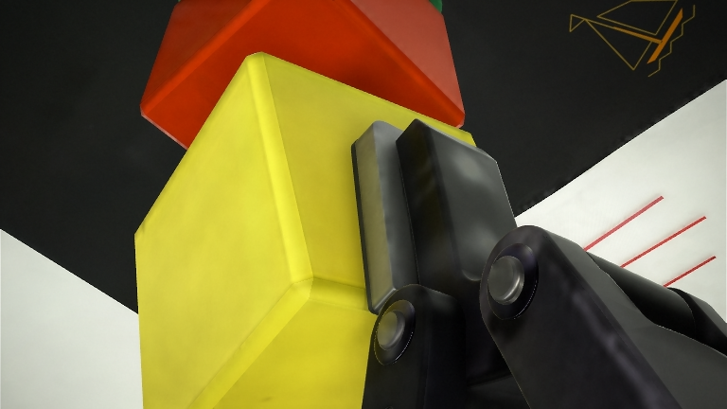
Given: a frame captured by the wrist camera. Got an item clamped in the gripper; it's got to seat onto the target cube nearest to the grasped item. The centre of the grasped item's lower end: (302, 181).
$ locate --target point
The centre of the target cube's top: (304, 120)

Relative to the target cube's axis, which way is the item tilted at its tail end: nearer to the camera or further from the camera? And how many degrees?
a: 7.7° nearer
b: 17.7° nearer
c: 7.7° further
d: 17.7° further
c

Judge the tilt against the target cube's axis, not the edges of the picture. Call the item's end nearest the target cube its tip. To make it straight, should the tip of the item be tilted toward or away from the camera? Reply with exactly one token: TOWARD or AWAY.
AWAY

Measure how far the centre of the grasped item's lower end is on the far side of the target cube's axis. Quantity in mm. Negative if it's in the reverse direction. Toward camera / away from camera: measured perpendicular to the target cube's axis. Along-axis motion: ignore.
+2.2

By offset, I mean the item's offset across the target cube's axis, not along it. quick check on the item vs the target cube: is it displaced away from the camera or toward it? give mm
away from the camera, 2.2 mm

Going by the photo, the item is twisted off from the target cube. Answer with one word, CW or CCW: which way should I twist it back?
CW

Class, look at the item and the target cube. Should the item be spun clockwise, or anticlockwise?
clockwise

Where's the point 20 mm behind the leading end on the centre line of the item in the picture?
(322, 261)

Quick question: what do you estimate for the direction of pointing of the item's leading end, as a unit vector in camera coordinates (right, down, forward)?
[-0.22, -0.73, 0.65]

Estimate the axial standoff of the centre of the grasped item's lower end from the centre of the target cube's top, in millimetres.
17.8

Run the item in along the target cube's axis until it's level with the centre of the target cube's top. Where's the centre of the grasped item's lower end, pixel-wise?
(305, 129)

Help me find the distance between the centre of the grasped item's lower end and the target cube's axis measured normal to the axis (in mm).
2.3
